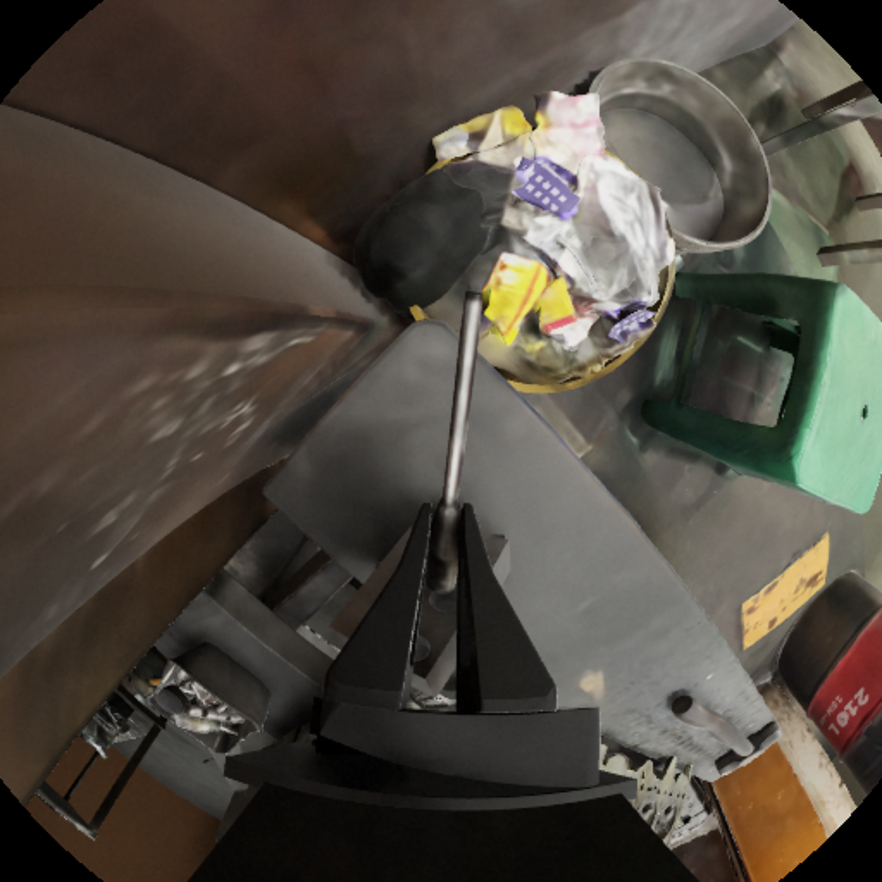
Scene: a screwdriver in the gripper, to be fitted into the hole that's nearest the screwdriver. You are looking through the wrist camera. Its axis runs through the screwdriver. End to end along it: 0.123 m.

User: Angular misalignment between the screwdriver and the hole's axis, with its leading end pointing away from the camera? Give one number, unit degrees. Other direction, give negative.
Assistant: -0.6
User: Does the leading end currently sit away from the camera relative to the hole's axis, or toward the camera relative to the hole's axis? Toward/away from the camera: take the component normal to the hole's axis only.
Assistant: away
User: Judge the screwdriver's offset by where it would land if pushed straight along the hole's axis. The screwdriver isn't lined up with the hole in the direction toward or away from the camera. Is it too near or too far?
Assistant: Too far
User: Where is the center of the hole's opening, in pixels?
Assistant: (444, 599)
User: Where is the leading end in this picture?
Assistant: (439, 582)
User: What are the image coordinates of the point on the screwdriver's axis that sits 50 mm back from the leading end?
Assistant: (450, 497)
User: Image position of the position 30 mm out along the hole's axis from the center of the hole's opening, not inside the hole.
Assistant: (434, 560)
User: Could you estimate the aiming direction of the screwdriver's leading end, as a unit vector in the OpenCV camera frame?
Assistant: [-0.09, 0.86, 0.50]
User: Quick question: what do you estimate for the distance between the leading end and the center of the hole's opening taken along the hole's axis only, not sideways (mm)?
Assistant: 9.1 mm
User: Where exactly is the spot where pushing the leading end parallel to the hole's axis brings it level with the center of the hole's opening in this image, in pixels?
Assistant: (442, 593)
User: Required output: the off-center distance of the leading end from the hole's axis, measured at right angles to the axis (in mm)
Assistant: 4.0 mm
